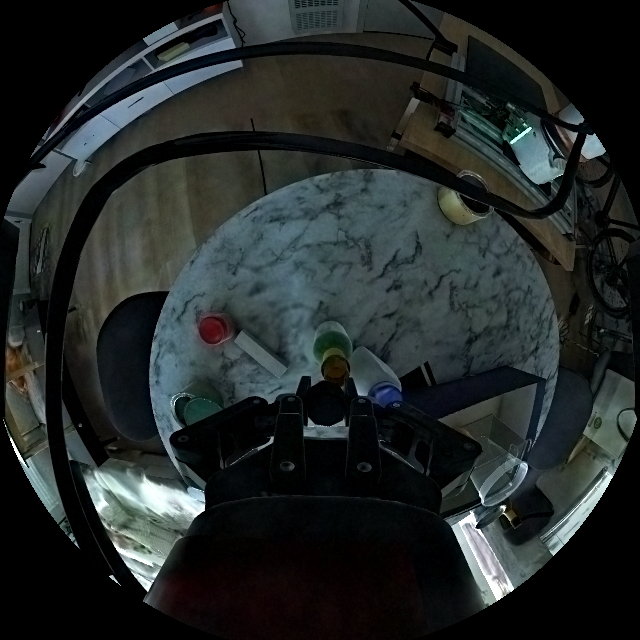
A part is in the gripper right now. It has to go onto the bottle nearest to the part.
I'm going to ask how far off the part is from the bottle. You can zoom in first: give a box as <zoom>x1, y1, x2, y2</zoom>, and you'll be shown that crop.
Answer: <zoom>270, 330, 370, 430</zoom>
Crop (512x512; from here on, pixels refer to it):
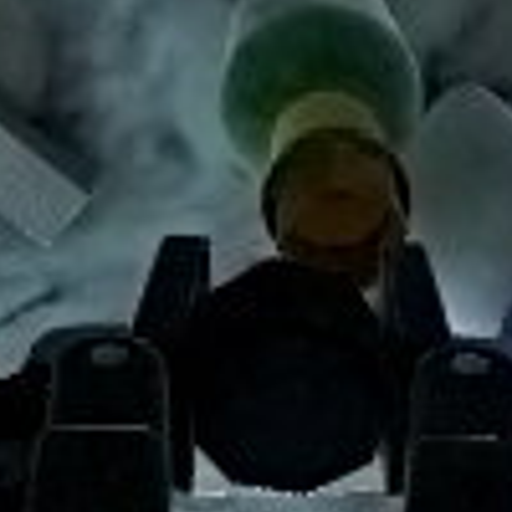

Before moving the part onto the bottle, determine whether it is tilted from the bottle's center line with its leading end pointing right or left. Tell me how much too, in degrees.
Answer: 1 degree right
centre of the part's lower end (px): (288,337)
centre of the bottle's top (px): (342,241)
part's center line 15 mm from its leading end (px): (288,391)
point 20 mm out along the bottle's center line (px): (349,290)
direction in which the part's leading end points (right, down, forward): [0.03, -0.16, 0.99]
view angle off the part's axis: 28 degrees
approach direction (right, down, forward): [0.01, -0.13, 0.99]
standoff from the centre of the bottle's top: 32.2 mm
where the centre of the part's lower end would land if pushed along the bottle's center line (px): (285,251)
